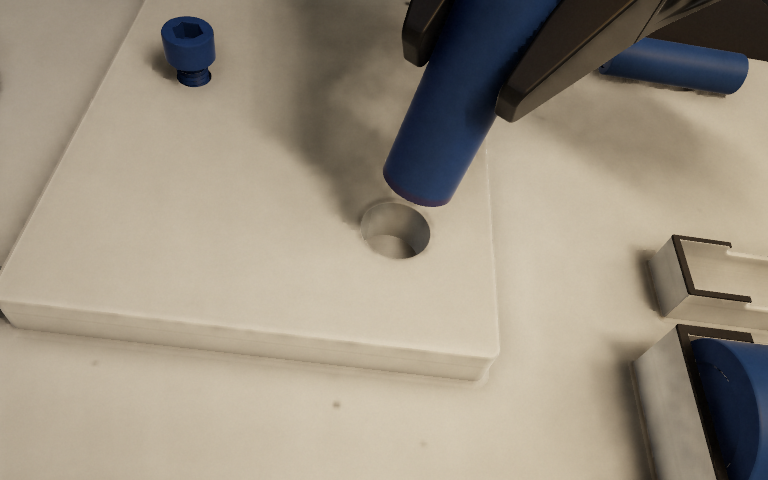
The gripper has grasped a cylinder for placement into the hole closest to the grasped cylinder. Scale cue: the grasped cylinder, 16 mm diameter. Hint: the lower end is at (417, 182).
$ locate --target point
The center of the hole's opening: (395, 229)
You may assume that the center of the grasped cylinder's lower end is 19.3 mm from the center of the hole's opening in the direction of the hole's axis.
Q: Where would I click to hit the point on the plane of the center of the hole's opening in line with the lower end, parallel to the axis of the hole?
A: (401, 236)
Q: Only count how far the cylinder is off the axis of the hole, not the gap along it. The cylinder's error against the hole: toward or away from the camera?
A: Toward
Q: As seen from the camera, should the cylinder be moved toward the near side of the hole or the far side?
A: far
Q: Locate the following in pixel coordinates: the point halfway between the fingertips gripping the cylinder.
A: (463, 87)
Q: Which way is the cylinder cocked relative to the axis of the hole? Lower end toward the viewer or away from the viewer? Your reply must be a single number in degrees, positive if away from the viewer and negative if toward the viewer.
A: -13
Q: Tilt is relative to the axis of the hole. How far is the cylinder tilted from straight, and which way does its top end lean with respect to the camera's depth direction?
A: 13 degrees, top end away from the camera
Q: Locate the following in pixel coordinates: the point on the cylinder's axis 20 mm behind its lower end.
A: (455, 104)
